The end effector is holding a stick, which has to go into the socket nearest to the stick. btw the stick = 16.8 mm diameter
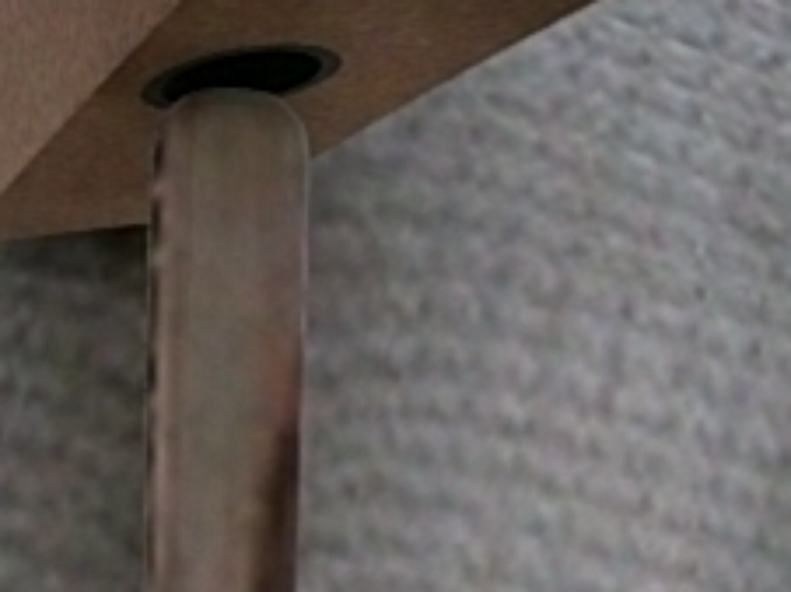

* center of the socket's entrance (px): (241, 79)
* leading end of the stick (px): (231, 103)
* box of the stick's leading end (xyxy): [167, 84, 295, 121]
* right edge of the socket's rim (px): (322, 65)
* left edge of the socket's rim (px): (160, 94)
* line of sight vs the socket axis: 72.6°
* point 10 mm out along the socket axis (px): (258, 163)
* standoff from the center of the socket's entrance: 2.4 mm
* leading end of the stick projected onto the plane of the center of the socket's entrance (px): (227, 83)
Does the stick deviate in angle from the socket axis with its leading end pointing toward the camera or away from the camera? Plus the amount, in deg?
away, 2.0°
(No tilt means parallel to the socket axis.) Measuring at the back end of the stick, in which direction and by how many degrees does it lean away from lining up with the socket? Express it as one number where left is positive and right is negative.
+11.7°
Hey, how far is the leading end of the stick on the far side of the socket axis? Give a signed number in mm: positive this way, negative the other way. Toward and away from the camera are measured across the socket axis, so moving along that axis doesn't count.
+0.8
